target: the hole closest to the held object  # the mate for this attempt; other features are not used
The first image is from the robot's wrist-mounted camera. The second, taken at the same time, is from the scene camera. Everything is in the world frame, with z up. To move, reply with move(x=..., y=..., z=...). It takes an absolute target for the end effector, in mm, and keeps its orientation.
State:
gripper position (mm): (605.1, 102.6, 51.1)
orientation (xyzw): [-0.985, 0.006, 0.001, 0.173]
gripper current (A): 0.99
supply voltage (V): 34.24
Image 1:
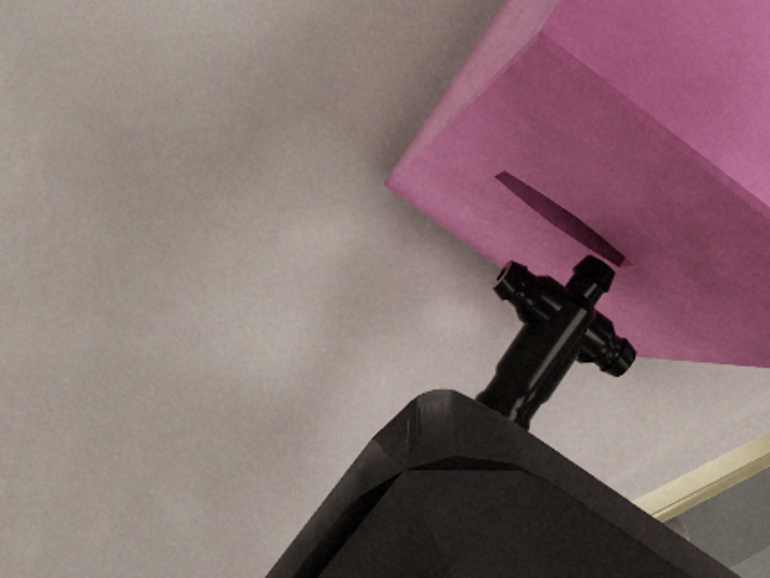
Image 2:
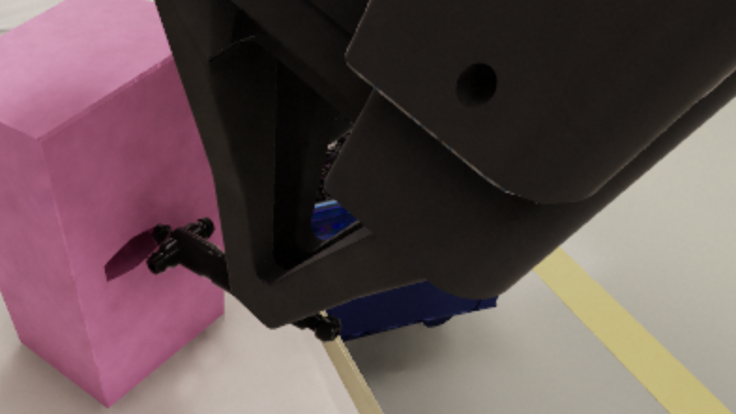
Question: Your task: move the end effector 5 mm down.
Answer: move(x=605.1, y=102.6, z=46.1)
